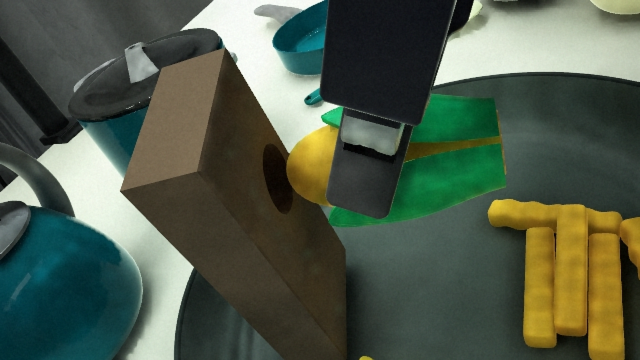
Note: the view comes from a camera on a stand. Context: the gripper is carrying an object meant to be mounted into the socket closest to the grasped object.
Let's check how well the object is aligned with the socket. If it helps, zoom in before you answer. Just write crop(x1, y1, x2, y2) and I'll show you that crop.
crop(260, 0, 620, 360)
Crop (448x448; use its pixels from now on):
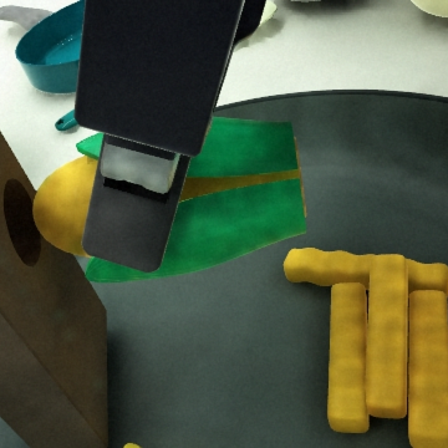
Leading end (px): (35, 216)
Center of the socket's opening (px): (22, 222)
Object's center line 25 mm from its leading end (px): (113, 202)
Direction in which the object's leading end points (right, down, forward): [-0.94, 0.16, 0.30]
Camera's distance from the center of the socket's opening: 21.0 cm
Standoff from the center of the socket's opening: 3.1 mm
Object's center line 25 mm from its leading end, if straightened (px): (113, 197)
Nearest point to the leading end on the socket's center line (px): (32, 220)
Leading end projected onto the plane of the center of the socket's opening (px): (26, 218)

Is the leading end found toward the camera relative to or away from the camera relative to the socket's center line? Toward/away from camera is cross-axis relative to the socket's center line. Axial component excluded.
Away

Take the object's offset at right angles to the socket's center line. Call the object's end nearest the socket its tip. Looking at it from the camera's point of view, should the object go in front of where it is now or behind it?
front

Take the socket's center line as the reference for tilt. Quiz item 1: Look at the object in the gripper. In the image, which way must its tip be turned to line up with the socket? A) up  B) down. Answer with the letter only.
B

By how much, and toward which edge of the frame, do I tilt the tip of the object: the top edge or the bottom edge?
3° toward the bottom edge
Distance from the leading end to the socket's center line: 3.9 mm
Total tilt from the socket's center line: 4°
